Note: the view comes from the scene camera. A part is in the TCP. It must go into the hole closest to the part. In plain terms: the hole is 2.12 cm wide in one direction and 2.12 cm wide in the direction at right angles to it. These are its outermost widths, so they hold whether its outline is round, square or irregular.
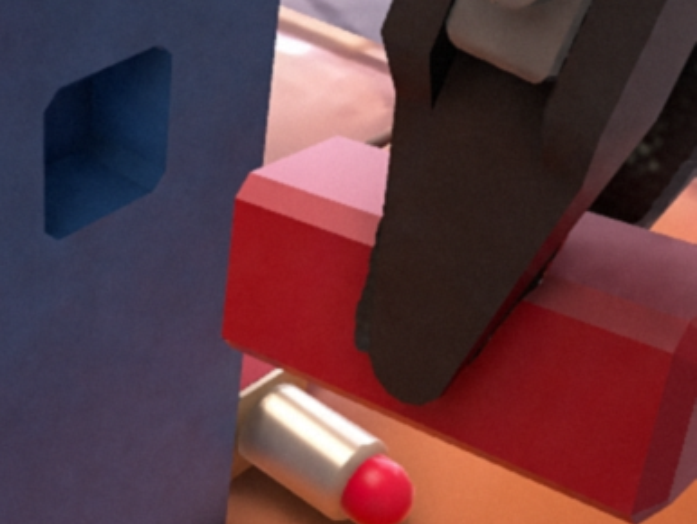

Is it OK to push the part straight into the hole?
Not yet. Swing the part's tail end 7° down in the image, pivoting on its leading end. Turn it 8° counterclockwise, as seen from its tail end. Then push it straight in.
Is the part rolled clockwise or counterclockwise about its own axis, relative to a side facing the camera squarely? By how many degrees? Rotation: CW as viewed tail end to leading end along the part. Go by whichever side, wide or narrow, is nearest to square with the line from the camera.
28° counterclockwise
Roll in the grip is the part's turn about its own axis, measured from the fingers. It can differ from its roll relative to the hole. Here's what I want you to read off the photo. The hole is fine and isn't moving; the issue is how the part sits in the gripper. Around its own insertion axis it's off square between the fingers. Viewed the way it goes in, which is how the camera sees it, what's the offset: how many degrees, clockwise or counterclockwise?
7 degrees counterclockwise
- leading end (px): x=285, y=241
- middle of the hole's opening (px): x=108, y=143
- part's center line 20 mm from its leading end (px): x=450, y=302
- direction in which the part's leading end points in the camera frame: [-0.70, -0.32, 0.63]
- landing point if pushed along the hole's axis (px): x=106, y=143
